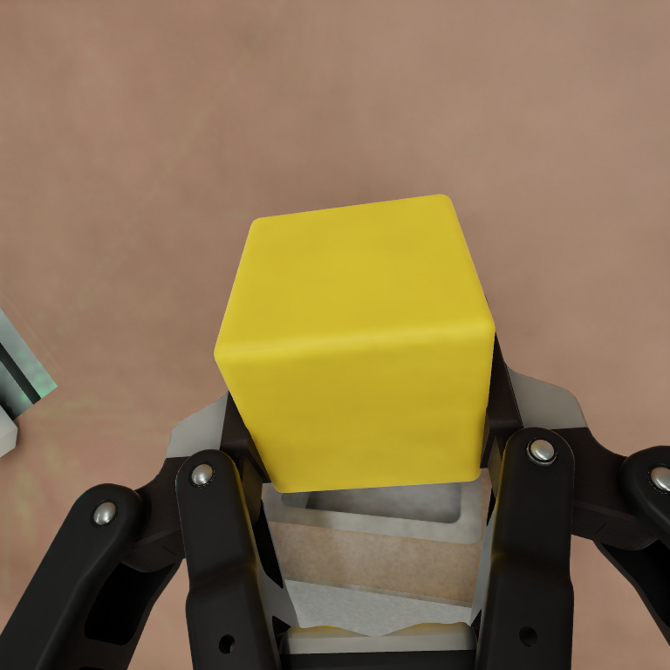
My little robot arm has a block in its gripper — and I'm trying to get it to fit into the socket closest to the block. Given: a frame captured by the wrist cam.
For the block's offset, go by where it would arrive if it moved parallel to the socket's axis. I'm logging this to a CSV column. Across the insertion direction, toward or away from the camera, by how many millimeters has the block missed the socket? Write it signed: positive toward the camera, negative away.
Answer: 9
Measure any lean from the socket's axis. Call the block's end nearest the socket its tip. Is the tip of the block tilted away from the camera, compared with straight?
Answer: Yes
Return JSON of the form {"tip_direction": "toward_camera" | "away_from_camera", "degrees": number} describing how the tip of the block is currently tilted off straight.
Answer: {"tip_direction": "away_from_camera", "degrees": 8}
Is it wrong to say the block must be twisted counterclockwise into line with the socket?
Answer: Yes
